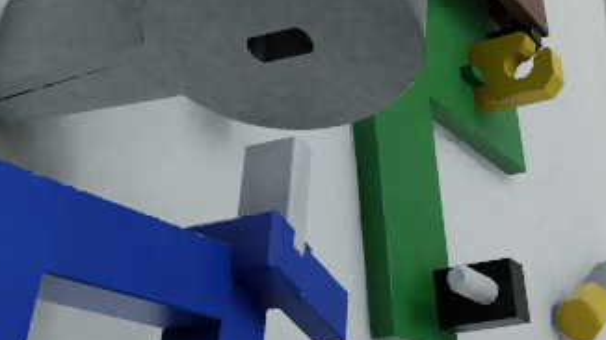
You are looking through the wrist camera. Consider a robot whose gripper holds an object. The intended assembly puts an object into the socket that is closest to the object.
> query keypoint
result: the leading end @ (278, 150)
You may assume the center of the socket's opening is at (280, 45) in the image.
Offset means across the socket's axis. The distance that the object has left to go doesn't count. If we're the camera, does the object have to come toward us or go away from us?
toward us

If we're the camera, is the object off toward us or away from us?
away from us

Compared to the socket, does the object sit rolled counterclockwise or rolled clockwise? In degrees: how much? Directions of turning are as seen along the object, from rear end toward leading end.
1.7 degrees counterclockwise

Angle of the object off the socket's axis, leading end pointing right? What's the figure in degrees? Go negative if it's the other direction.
-1.5

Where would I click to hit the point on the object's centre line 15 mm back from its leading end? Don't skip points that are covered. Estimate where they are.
(270, 234)

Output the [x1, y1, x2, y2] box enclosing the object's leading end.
[245, 135, 311, 163]

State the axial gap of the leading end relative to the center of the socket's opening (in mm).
20

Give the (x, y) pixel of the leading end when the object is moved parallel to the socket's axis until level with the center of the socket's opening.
(291, 52)
